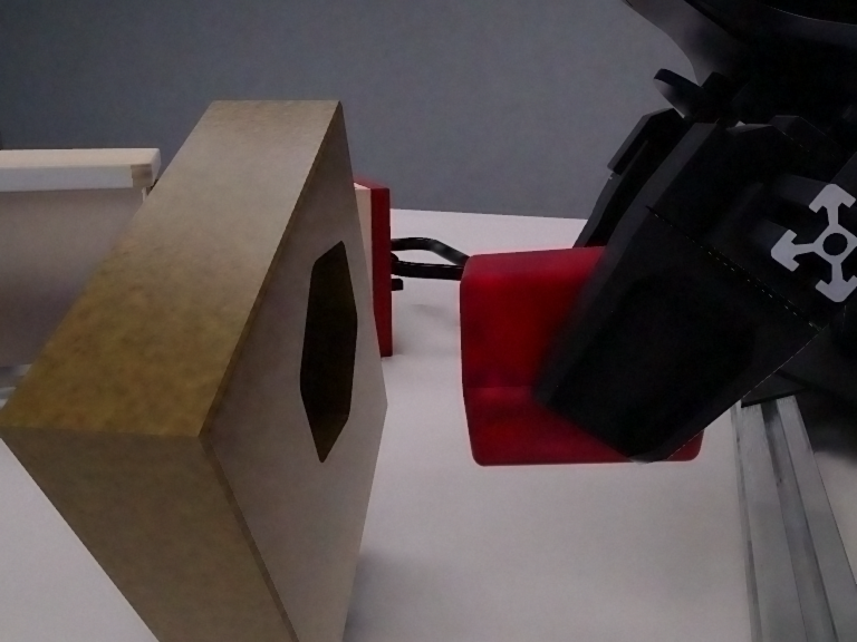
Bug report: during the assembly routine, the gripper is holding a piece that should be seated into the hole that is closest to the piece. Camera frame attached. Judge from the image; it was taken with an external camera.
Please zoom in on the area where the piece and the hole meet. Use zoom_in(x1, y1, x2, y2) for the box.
zoom_in(230, 170, 640, 580)
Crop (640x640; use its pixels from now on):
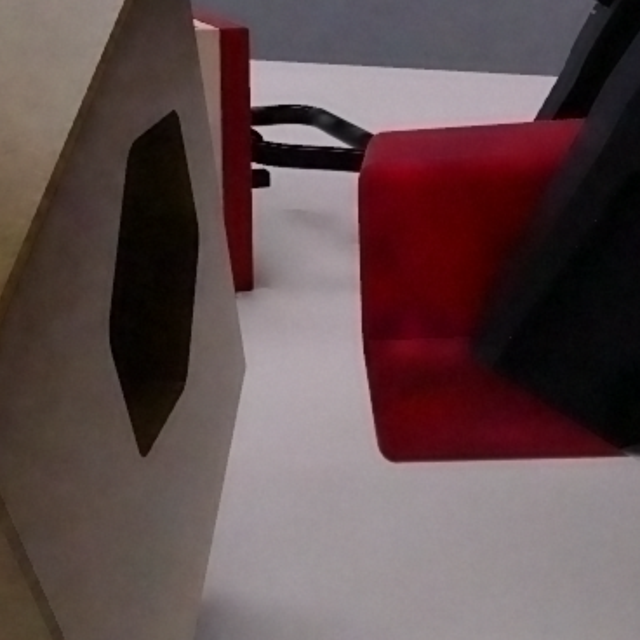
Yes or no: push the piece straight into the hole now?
No. Tilt the piece's rear end 5° down in the image, pivoting on its leading end. Then slide it straight in.
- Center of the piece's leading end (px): [372, 293]
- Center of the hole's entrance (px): [160, 278]
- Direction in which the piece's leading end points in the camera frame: [-0.99, 0.05, 0.13]
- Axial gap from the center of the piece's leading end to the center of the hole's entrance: 28.1 mm
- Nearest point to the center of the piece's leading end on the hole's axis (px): [373, 287]
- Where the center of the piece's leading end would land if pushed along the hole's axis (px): [159, 284]
